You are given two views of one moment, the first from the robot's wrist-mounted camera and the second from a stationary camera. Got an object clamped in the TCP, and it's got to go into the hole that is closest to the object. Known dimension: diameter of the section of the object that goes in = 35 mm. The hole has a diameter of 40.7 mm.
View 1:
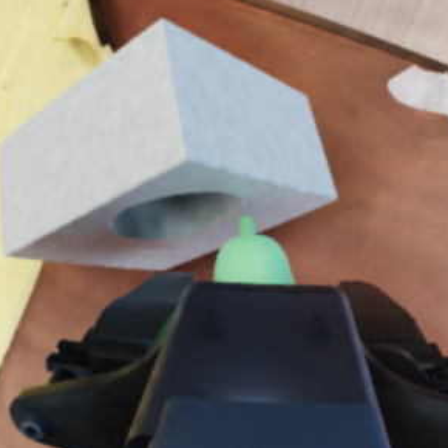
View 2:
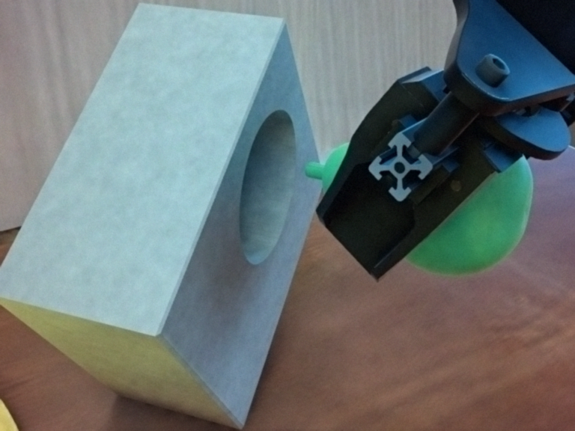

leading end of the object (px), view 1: [245, 217]
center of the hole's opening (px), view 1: [178, 217]
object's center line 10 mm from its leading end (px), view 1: [249, 249]
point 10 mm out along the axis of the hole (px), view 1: [184, 250]
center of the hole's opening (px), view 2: [270, 187]
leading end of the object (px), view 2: [306, 169]
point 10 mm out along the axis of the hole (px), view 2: [306, 193]
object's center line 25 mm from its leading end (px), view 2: [391, 185]
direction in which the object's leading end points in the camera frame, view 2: [-0.89, -0.20, 0.41]
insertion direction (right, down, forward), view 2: [-0.94, -0.18, 0.29]
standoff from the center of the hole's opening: 3.6 mm
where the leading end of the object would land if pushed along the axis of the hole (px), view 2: [294, 167]
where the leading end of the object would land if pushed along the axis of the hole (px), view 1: [243, 206]
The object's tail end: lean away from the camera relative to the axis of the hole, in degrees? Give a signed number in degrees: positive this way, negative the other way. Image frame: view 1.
-1
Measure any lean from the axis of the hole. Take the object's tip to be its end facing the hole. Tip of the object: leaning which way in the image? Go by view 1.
Right
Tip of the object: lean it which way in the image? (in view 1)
Left
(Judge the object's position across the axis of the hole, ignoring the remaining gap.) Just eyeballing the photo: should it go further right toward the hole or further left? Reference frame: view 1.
It should go further left.
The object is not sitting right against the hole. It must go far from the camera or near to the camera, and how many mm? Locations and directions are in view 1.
Near to the camera, by 1.3 mm.
